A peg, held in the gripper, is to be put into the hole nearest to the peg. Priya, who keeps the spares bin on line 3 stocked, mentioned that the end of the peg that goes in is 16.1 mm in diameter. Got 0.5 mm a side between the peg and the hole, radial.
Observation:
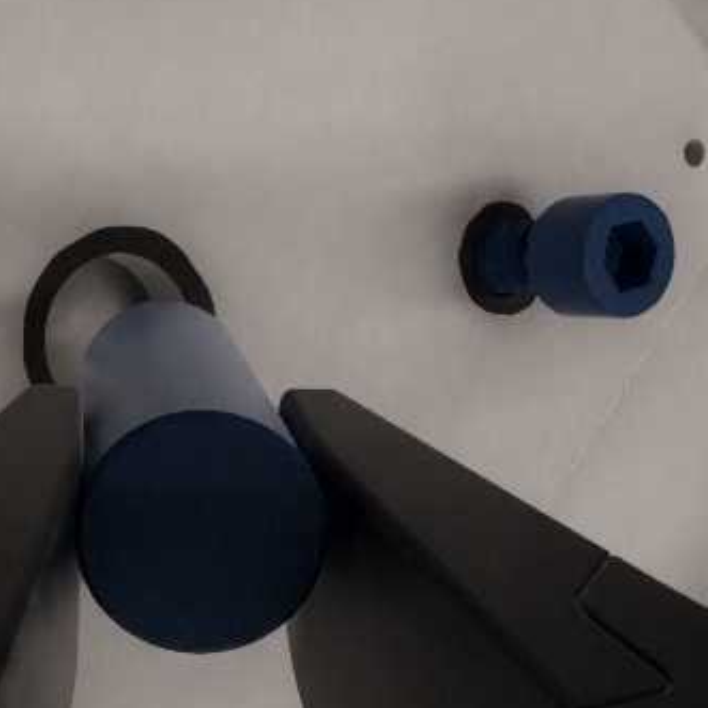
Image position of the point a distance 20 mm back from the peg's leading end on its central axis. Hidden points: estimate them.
[174, 427]

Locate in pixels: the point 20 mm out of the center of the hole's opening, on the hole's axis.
[229, 347]

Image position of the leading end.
[162, 382]

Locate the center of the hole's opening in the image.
[122, 338]

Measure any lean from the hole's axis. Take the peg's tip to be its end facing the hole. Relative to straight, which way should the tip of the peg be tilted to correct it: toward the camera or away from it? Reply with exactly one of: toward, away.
toward

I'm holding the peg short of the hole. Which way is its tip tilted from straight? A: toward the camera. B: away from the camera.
B

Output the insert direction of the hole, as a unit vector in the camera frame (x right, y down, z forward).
[-0.41, -0.06, 0.91]

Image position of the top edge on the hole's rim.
[131, 252]

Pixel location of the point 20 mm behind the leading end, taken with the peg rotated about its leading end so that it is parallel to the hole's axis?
[280, 397]

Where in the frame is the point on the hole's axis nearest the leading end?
[153, 341]

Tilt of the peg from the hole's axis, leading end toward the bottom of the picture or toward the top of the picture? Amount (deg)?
10 degrees up

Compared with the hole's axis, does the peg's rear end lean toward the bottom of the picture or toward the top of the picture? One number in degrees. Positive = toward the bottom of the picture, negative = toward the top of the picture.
10

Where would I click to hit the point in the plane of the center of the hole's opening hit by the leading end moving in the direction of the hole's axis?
[130, 377]

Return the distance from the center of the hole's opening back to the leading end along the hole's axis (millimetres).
6

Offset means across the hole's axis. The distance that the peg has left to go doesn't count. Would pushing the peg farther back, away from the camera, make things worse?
Yes

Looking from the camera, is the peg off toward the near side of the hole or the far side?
Far side

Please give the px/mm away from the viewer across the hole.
8.9

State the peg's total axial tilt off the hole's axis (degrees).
27
